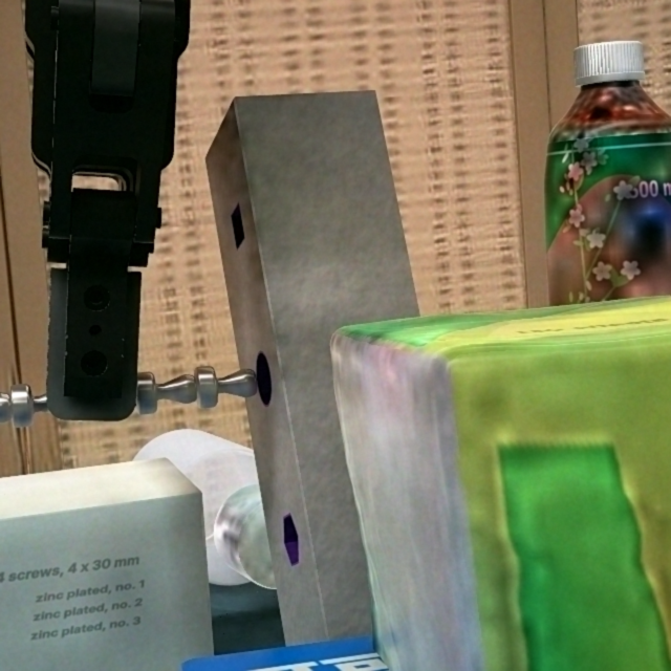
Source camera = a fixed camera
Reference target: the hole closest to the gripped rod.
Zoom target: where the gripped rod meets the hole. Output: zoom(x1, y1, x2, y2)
zoom(100, 280, 310, 490)
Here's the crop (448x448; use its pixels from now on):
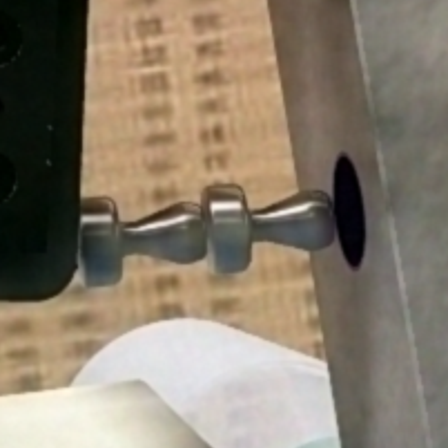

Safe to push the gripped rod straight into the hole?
No. Swing the gripped rod's back end 6° closer to the camera, pivoting on its leading end. Then push it straight in.

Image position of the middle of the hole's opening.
[348, 211]

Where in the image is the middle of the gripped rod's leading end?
[332, 218]

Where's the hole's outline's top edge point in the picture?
[342, 155]

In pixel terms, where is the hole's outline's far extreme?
[334, 213]

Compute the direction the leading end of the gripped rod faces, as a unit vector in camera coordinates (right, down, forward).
[0.97, -0.09, 0.20]

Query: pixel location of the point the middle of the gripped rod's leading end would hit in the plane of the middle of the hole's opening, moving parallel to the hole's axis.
[350, 216]

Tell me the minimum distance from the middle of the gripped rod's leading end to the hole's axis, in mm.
0.7 mm
